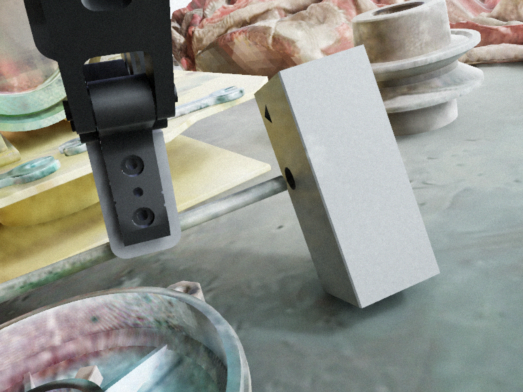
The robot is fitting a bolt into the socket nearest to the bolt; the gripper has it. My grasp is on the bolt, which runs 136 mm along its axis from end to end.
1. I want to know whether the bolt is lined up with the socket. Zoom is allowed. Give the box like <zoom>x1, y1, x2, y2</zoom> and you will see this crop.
<zoom>210, 130, 320, 240</zoom>
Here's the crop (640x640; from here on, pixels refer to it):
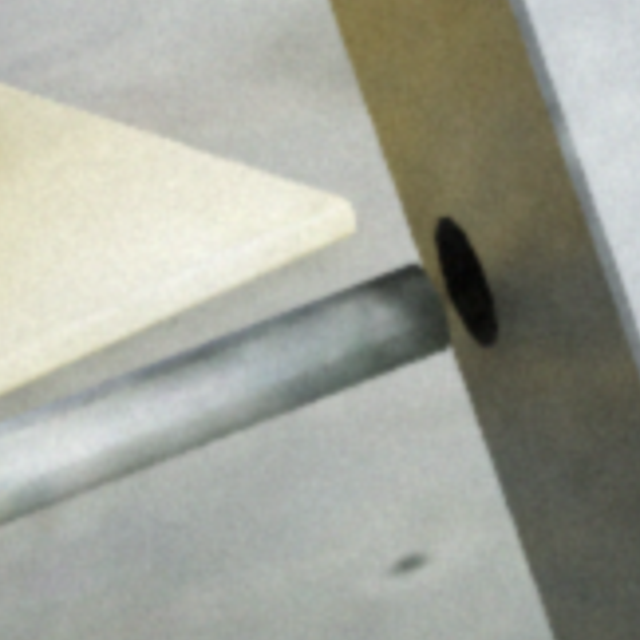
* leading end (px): (430, 305)
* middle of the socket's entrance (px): (465, 282)
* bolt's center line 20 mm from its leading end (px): (125, 424)
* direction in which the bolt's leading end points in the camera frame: [0.91, -0.36, 0.21]
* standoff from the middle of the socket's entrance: 1.7 mm
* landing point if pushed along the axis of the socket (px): (456, 296)
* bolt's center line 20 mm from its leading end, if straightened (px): (124, 420)
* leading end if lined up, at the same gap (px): (439, 292)
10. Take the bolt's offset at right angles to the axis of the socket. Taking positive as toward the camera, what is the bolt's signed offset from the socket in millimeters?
-3.0 mm
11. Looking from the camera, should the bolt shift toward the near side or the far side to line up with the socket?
Near side
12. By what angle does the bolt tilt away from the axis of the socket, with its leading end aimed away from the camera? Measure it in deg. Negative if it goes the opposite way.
-1
